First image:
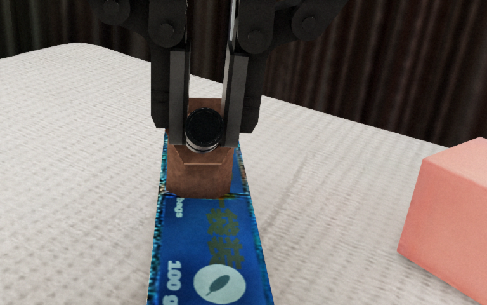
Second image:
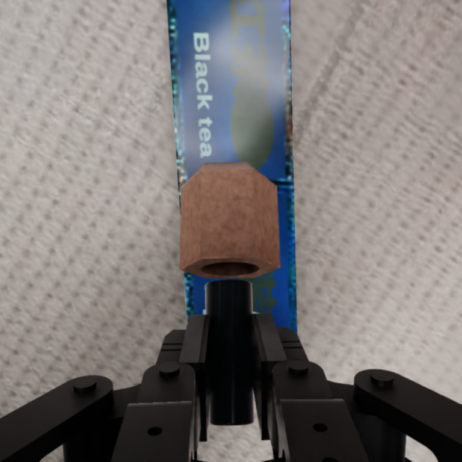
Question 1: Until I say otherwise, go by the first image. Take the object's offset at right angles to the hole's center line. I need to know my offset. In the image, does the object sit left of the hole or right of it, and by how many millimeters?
Left of it, 1 mm
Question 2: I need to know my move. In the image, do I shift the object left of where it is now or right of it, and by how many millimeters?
Right of it, 1 mm
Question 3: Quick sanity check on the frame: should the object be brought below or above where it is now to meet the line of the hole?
Above
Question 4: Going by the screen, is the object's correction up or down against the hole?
The correction is up on the screen.
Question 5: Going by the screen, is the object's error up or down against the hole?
The error is down on the screen.
